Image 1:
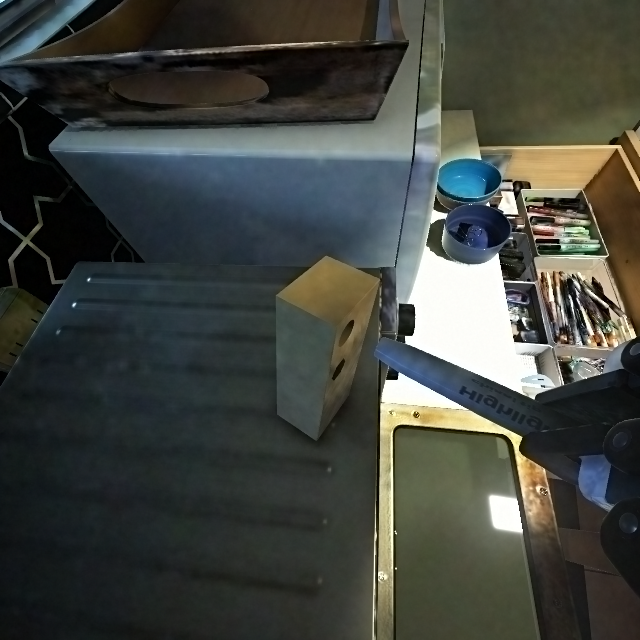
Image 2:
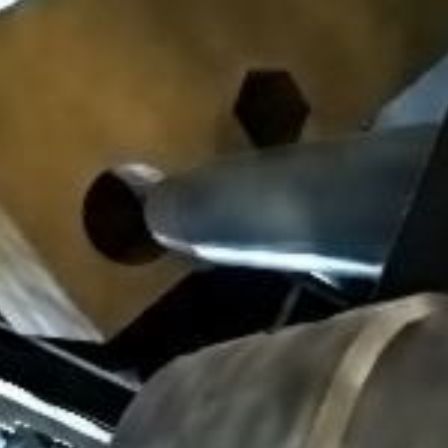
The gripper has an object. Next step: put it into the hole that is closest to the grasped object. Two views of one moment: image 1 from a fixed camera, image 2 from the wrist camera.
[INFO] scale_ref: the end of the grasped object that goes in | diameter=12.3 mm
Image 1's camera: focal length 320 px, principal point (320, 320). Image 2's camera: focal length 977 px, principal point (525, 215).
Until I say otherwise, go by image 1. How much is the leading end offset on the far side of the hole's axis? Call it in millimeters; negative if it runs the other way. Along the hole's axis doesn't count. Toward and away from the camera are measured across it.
-0.6

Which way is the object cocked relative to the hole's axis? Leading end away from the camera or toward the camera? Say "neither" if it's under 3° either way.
neither

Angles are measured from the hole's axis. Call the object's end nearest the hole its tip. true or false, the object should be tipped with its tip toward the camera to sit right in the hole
true

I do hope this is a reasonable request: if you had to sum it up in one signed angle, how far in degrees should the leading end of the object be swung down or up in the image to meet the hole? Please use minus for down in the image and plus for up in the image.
+2°

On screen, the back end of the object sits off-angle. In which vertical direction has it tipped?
Up
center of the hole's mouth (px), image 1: (346, 333)
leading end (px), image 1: (378, 346)
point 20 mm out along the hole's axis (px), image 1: (386, 354)
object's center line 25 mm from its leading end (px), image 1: (434, 373)
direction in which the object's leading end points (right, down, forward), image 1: [-0.83, -0.41, 0.37]
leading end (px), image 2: (179, 211)
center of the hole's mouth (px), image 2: (134, 214)
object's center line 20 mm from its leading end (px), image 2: (265, 208)
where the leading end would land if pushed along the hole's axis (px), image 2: (122, 216)
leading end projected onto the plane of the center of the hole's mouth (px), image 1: (347, 330)
